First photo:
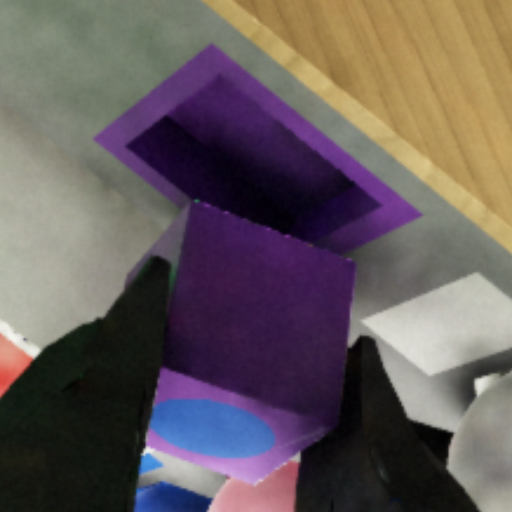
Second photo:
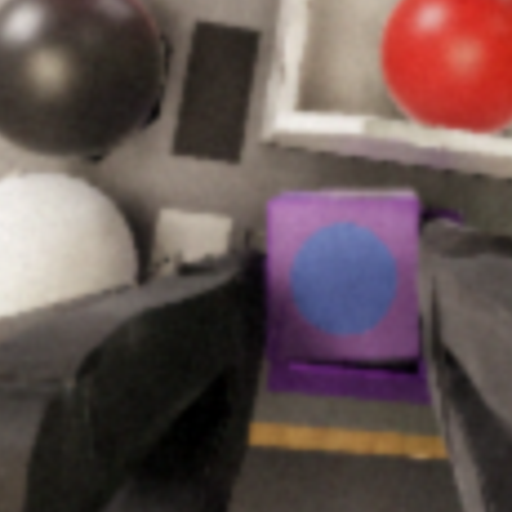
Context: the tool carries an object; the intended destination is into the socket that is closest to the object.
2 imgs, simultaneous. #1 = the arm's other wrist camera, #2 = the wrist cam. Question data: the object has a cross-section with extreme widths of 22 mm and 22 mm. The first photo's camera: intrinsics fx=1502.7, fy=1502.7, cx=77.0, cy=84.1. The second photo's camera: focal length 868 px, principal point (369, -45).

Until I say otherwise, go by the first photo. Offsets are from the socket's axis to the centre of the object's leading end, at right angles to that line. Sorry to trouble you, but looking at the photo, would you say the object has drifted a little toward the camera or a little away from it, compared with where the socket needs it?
away
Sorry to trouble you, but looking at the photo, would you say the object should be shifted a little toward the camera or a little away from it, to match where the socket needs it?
toward
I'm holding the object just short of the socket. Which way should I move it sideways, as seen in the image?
Left.
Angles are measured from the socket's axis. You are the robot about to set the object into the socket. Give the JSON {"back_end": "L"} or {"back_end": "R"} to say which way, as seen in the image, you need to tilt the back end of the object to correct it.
{"back_end": "L"}
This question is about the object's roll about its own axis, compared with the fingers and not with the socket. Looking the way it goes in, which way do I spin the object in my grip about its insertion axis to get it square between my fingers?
Counterclockwise
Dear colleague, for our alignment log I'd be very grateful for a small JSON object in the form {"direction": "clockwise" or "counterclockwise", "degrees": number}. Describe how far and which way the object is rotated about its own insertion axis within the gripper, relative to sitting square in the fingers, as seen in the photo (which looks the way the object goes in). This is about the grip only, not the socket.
{"direction": "clockwise", "degrees": 2}
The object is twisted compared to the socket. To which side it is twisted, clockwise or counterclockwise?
Counterclockwise
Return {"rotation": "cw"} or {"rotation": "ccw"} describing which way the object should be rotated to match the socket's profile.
{"rotation": "cw"}
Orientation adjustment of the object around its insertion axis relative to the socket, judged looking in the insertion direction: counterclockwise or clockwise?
clockwise
